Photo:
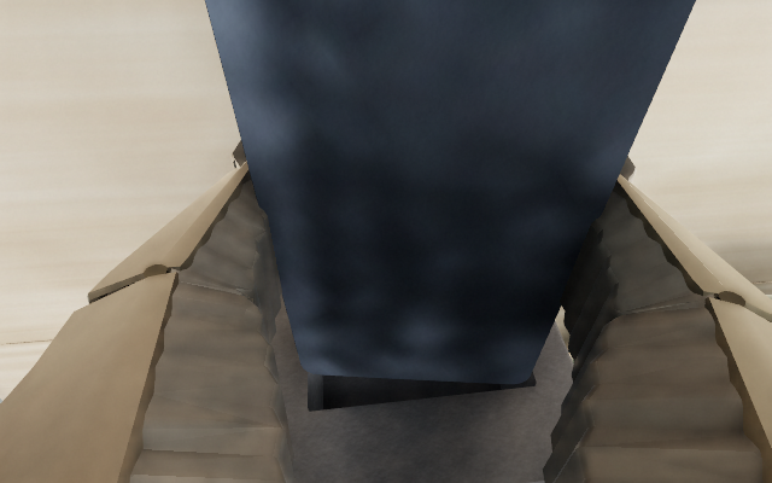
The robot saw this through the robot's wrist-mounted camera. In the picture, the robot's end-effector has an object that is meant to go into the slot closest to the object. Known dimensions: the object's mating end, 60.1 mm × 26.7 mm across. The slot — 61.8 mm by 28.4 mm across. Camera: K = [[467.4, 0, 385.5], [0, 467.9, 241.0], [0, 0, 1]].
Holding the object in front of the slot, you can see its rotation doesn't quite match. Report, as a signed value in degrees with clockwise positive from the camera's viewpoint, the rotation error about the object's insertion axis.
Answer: +9 degrees
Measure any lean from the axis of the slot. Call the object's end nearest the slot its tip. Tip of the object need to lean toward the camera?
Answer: No
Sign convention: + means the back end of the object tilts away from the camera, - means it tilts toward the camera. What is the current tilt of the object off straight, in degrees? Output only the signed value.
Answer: +4
